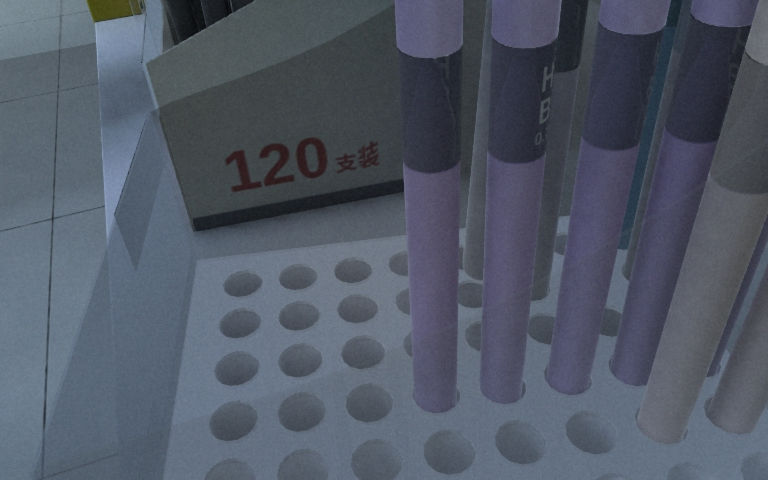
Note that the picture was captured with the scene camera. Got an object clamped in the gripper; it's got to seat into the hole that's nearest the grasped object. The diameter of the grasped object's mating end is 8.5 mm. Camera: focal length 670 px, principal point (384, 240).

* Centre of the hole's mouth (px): (473, 293)
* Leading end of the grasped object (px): (480, 268)
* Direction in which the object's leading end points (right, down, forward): [0.02, 0.67, 0.74]
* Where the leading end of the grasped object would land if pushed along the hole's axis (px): (479, 292)
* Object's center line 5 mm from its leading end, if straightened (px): (481, 252)
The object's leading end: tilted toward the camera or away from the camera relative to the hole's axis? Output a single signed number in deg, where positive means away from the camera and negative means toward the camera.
+8
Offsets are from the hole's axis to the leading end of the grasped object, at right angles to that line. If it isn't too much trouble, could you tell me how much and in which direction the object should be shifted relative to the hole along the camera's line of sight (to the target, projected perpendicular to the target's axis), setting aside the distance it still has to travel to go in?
1 mm toward the camera
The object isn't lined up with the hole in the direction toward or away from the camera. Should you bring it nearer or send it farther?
Nearer
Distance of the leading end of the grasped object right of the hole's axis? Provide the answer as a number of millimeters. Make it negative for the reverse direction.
+1
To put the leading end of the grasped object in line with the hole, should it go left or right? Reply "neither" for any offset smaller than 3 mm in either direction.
neither
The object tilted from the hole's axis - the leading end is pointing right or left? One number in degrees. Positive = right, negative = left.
-3
